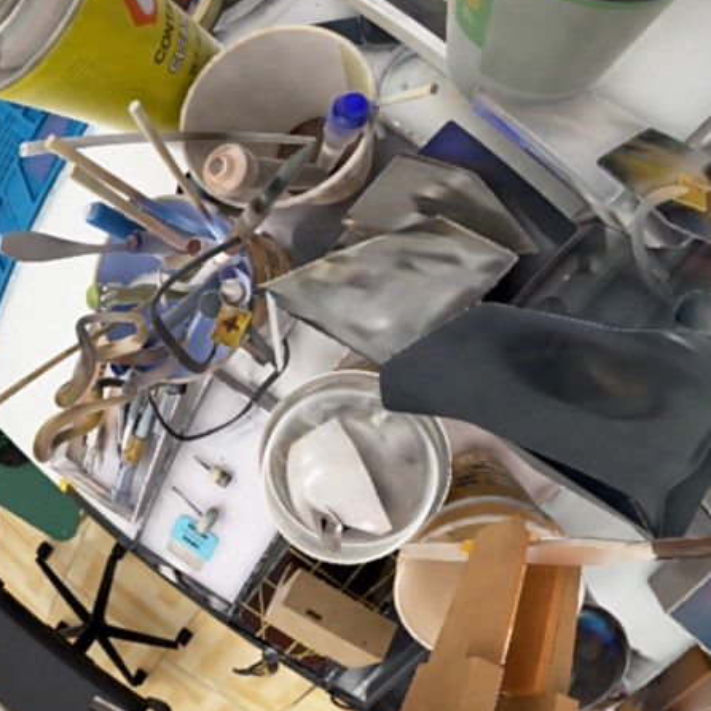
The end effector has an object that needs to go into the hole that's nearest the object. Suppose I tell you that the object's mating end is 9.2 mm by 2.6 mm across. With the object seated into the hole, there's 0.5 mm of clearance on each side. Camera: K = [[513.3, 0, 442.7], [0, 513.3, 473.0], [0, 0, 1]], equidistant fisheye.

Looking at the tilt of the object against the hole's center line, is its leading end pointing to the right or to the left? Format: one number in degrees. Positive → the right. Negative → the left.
2

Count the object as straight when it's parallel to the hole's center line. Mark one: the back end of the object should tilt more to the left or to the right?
right

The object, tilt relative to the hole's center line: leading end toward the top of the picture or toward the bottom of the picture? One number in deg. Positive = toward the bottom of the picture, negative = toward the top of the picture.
-19

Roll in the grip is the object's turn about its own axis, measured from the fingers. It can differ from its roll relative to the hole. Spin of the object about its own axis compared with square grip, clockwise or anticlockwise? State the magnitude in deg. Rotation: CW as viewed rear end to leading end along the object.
Clockwise, 2°
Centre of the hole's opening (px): x=314, y=615
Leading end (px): x=404, y=550
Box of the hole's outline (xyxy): [306, 609, 322, 621]
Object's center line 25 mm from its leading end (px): x=433, y=550
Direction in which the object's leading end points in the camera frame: [-0.45, 0.13, 0.89]
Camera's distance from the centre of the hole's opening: 30.2 cm
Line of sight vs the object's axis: 22°

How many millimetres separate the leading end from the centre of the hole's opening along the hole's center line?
Can't tell exactly from this far: roughly 98 to 129 mm. A closer look would help.
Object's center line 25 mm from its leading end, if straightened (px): x=437, y=528
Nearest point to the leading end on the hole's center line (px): x=408, y=555
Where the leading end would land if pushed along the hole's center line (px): x=312, y=612
